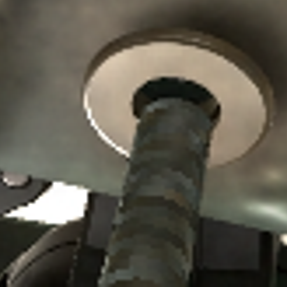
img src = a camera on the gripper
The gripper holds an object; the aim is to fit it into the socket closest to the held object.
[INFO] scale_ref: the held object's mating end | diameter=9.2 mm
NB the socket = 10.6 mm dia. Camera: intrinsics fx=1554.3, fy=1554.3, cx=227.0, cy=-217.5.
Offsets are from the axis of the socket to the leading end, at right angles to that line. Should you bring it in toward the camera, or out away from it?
Out away from it

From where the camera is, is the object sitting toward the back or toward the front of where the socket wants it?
front

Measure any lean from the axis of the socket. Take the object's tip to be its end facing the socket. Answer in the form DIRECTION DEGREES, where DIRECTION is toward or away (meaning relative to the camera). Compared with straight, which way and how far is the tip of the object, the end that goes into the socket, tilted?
away 10

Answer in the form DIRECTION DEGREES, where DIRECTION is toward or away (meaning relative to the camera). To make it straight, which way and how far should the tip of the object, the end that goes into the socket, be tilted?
toward 10

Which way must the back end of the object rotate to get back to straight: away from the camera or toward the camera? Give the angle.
Away from the camera, 10°
